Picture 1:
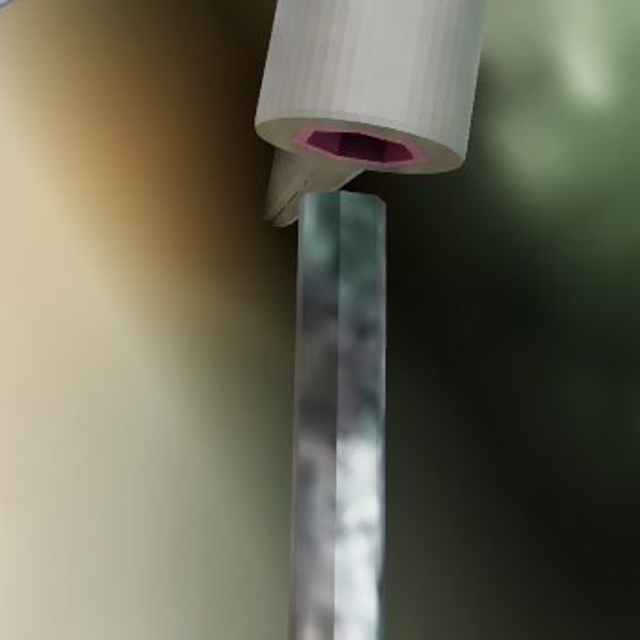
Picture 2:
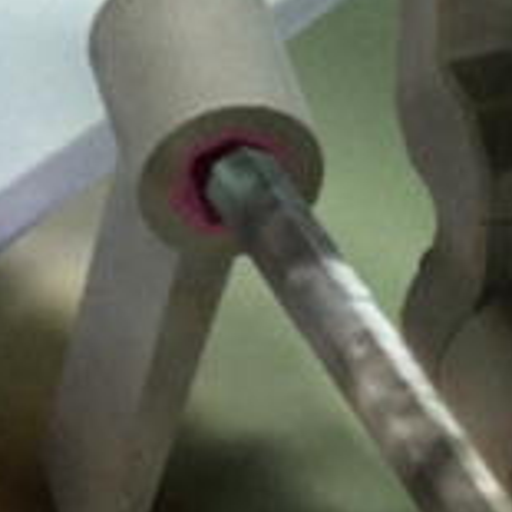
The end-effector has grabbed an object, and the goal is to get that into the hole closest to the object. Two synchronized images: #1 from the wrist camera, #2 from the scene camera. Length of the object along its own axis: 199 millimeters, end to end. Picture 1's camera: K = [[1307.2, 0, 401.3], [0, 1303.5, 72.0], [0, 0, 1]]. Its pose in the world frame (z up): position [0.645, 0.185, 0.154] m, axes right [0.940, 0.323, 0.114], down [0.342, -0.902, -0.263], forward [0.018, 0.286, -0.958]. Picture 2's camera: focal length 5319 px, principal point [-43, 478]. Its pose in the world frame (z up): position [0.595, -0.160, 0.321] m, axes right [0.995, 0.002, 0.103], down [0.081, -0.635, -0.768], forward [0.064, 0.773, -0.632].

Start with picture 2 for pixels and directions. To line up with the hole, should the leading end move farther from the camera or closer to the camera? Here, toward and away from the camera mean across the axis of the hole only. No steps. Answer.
farther

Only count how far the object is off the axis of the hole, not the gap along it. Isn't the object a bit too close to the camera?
Yes

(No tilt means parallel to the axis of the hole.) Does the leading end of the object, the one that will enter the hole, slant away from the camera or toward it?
toward

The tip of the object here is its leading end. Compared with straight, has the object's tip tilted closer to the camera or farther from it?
Closer to the camera.

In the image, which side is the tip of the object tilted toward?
Left

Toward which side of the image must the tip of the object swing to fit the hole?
Right
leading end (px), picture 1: [342, 198]
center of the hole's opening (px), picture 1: [359, 147]
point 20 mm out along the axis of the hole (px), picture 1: [315, 408]
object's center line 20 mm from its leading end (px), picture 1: [337, 482]
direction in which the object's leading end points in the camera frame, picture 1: [0.01, -0.96, 0.27]
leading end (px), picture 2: [241, 177]
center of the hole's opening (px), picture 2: [231, 182]
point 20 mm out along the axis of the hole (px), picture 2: [282, 327]
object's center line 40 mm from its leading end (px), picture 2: [420, 474]
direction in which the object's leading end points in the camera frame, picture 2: [-0.32, -0.62, 0.72]
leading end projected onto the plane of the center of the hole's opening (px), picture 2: [229, 142]
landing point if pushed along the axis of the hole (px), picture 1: [353, 133]

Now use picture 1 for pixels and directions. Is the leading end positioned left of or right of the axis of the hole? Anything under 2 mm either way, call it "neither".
neither

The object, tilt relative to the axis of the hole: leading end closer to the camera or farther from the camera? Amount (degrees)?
0°
